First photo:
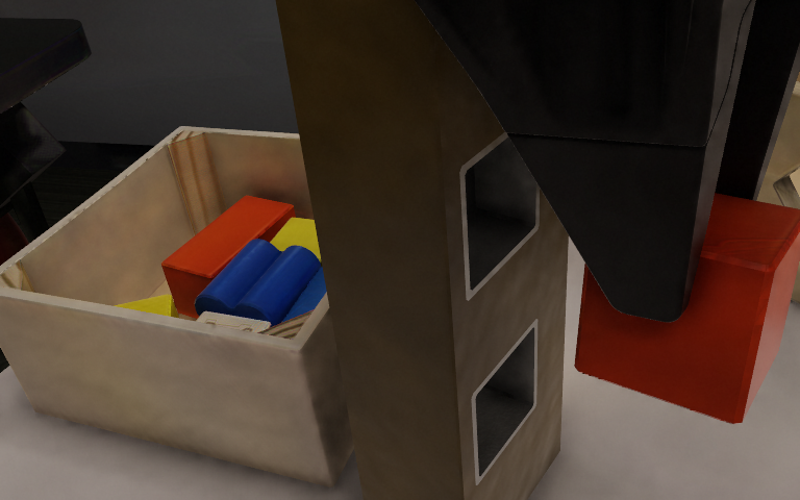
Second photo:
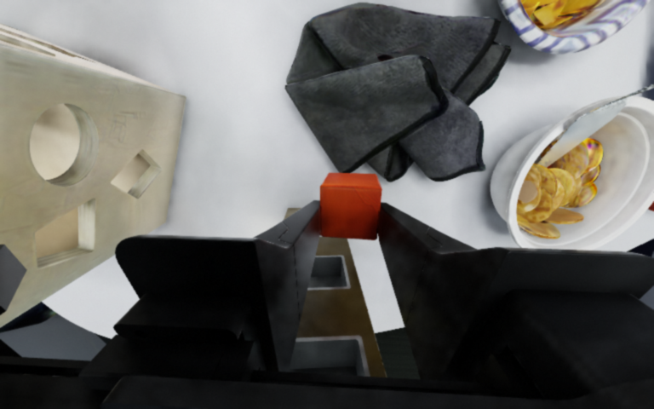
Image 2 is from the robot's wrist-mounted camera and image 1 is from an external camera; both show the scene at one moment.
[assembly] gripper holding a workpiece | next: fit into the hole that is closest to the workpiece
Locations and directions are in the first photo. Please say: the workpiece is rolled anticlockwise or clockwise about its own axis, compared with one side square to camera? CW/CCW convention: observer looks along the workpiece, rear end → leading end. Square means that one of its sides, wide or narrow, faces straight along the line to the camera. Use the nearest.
anticlockwise
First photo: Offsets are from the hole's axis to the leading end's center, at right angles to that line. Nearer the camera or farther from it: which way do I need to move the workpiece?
Farther from it.
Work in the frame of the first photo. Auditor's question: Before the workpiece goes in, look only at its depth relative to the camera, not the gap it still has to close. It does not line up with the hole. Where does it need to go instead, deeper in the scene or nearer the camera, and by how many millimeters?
Deeper in the scene, 15 mm
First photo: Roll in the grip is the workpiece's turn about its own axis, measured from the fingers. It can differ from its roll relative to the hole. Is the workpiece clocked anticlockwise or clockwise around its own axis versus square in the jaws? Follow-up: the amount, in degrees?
6 degrees clockwise
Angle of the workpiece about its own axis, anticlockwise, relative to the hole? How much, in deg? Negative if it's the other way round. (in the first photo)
-11
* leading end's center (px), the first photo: (611, 272)
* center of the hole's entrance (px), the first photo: (504, 202)
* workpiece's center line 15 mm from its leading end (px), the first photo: (692, 293)
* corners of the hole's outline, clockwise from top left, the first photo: (464, 172), (537, 113), (535, 226), (470, 292)
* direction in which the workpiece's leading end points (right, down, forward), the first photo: [-0.81, -0.23, 0.54]
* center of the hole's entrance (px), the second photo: (320, 270)
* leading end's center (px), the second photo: (349, 226)
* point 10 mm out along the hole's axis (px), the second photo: (319, 257)
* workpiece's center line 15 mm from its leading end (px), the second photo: (350, 202)
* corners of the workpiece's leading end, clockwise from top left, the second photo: (327, 215), (373, 217), (377, 241), (320, 237)
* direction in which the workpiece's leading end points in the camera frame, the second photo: [0.00, 0.93, 0.37]
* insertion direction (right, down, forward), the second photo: [0.00, 0.94, 0.34]
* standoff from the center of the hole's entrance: 32 mm
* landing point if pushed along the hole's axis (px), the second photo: (347, 272)
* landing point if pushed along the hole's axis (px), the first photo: (463, 229)
